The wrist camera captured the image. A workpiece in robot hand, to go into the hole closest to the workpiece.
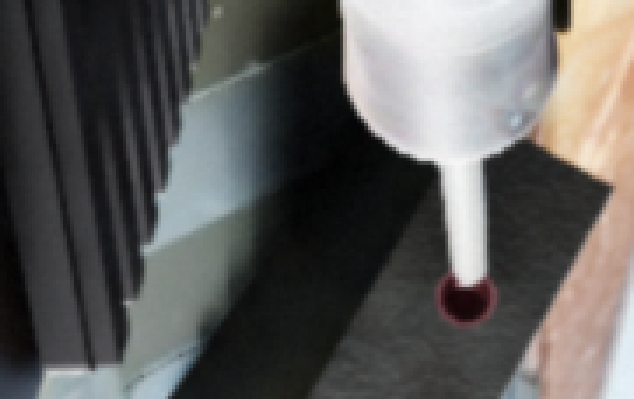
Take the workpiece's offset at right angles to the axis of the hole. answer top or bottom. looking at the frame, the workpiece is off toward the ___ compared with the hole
top

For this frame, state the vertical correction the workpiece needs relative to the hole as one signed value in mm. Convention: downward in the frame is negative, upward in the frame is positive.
-2 mm

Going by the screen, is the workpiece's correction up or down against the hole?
The correction is down on the screen.

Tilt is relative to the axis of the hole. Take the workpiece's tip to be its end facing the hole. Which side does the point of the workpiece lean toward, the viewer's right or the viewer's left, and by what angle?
The viewer's right, 3°

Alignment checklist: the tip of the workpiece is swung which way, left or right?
right

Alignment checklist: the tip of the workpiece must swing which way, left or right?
left

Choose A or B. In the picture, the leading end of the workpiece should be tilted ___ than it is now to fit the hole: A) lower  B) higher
B

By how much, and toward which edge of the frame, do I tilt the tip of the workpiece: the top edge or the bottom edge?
8° toward the top edge

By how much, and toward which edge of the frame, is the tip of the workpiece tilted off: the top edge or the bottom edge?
8° toward the bottom edge
